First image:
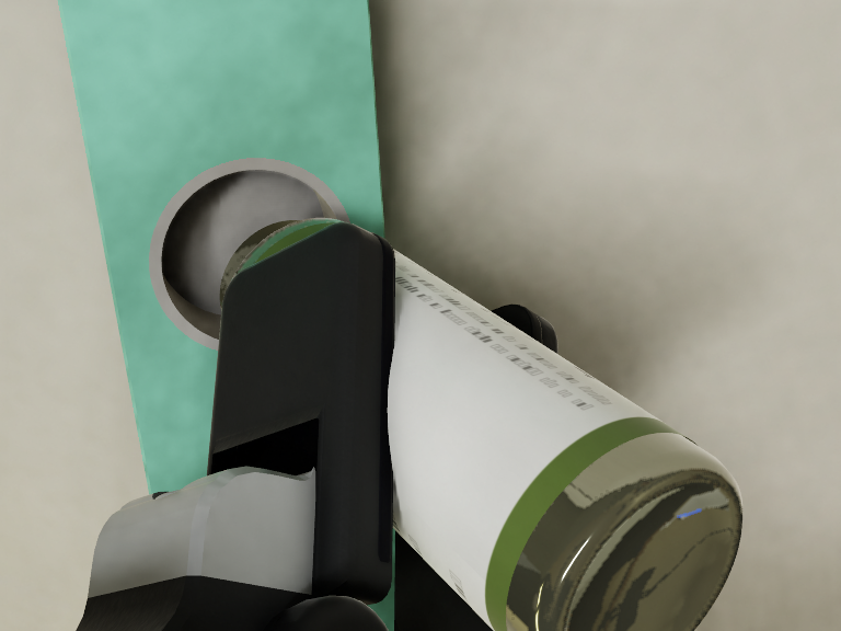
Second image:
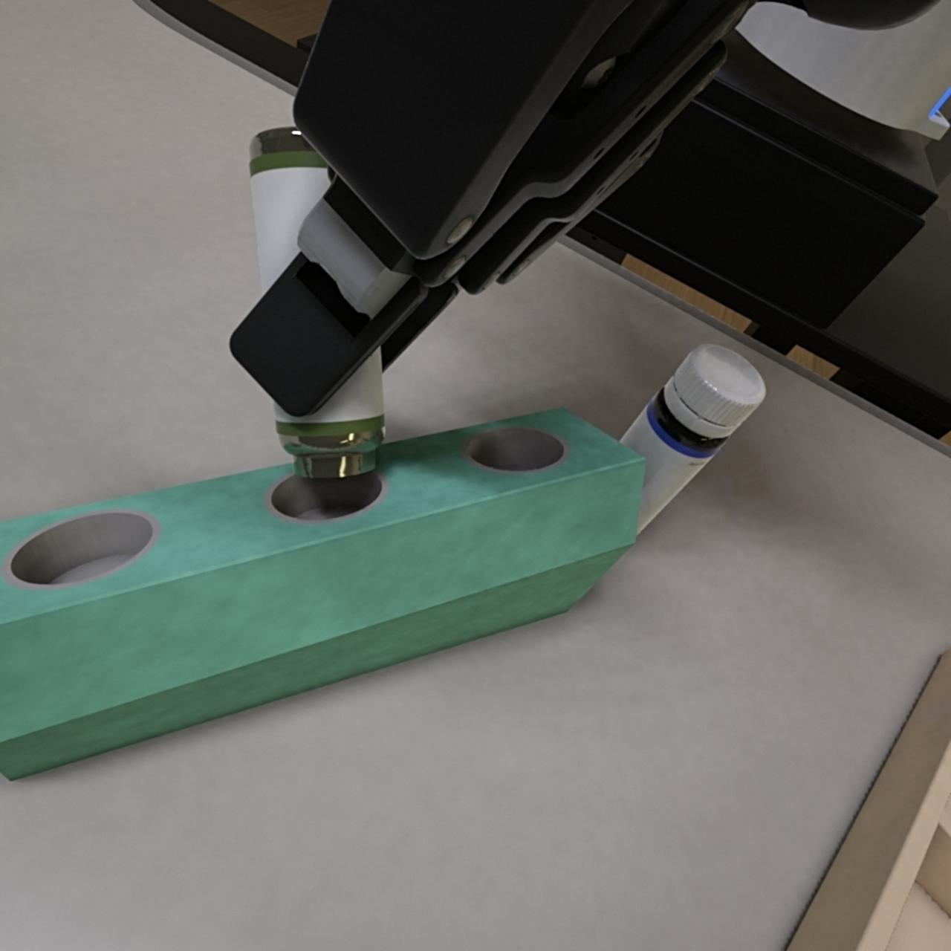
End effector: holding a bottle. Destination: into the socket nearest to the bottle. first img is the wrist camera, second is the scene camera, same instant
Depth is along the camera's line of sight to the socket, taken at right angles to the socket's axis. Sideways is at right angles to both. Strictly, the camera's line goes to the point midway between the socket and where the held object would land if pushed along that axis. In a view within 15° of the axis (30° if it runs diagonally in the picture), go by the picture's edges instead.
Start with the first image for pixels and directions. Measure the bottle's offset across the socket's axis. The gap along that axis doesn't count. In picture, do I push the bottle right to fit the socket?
No

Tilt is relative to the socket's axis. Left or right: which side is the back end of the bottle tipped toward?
Right

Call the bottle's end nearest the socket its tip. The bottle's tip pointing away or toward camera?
toward

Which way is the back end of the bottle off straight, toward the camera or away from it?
Away from the camera, by 11°.

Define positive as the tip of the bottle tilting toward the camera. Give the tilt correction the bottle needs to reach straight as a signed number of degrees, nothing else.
-11

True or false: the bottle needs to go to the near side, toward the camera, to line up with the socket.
True

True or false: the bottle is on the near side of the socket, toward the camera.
False

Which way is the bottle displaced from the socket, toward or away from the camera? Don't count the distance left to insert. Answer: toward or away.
away
